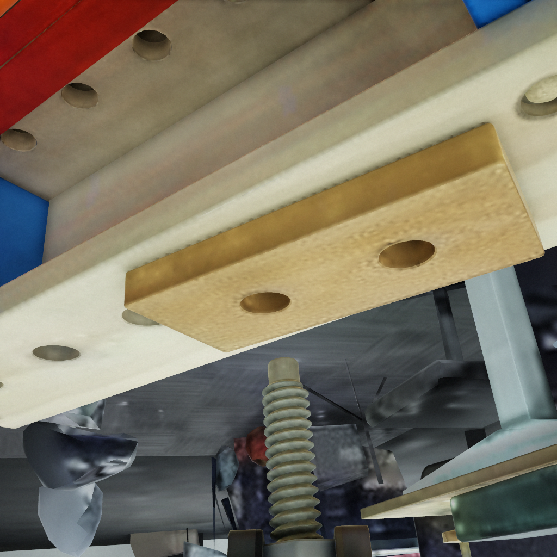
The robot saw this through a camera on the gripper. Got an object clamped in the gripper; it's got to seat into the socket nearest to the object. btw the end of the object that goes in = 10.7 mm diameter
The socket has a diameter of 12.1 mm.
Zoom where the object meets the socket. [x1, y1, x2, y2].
[120, 217, 460, 557]
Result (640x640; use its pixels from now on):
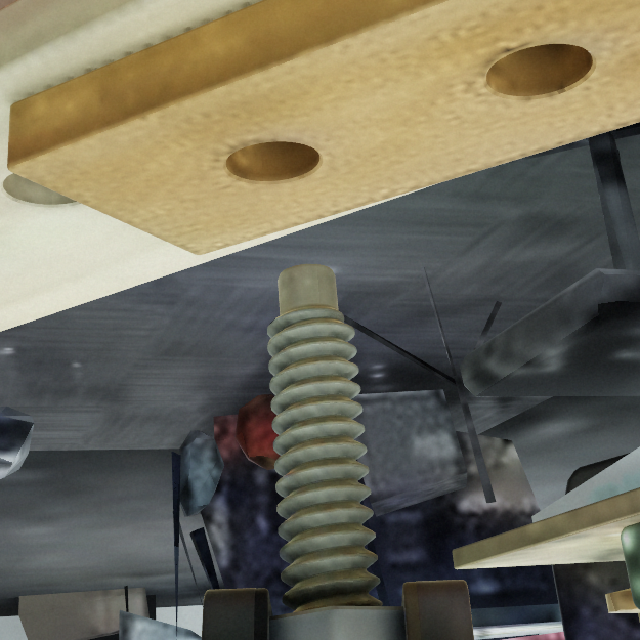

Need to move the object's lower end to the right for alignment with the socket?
No

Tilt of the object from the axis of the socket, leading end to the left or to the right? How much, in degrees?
0°

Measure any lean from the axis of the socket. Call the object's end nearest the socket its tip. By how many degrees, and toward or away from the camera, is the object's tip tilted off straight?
4 degrees, away from the camera.

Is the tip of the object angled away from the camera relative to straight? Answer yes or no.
yes

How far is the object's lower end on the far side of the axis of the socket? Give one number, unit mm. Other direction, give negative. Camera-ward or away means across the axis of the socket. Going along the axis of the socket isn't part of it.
5.9

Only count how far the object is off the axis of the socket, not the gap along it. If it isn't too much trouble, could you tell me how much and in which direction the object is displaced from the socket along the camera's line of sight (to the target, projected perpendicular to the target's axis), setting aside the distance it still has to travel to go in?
5.9 mm away from the camera

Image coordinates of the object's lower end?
(306, 273)

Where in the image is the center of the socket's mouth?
(273, 163)

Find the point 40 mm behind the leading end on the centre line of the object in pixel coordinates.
(332, 609)

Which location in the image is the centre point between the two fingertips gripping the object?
(337, 621)

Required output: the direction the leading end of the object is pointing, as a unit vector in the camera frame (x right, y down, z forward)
[-0.07, -0.85, 0.53]

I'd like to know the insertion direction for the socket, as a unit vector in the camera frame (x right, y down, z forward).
[-0.08, -0.88, 0.46]

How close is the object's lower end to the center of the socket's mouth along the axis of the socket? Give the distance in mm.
13.2 mm

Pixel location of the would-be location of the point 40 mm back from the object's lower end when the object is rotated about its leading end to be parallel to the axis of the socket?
(335, 612)

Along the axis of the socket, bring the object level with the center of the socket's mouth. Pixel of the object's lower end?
(298, 180)
